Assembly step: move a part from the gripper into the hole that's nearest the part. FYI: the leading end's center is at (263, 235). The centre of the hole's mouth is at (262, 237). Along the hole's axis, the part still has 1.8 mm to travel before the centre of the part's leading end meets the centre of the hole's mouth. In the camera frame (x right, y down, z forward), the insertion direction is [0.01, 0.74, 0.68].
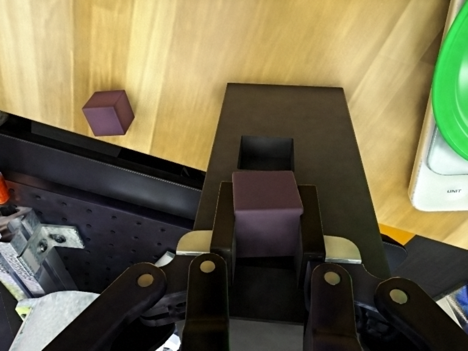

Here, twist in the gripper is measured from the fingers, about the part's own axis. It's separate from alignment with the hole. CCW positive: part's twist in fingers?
+6°

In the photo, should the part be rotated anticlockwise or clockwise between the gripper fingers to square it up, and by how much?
It should be rotated 6° clockwise between the fingers.

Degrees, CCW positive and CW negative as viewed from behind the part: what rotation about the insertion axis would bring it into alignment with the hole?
-8°

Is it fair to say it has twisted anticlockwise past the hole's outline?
Yes

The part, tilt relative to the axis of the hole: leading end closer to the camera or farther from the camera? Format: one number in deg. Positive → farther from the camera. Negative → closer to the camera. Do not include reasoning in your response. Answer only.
-7

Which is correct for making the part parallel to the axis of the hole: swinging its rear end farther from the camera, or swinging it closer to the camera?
Closer

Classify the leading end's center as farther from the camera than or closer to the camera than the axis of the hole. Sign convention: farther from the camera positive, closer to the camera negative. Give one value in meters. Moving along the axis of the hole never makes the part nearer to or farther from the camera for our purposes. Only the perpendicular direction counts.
-0.0003

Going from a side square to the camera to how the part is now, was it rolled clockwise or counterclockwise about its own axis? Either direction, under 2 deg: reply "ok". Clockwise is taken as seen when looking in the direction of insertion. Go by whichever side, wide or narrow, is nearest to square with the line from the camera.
Counterclockwise
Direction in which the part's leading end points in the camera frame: [0.01, 0.81, 0.58]
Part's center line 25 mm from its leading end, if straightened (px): (266, 194)
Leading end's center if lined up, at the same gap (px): (262, 234)
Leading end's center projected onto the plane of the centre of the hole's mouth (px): (262, 237)
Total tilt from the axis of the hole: 7 deg
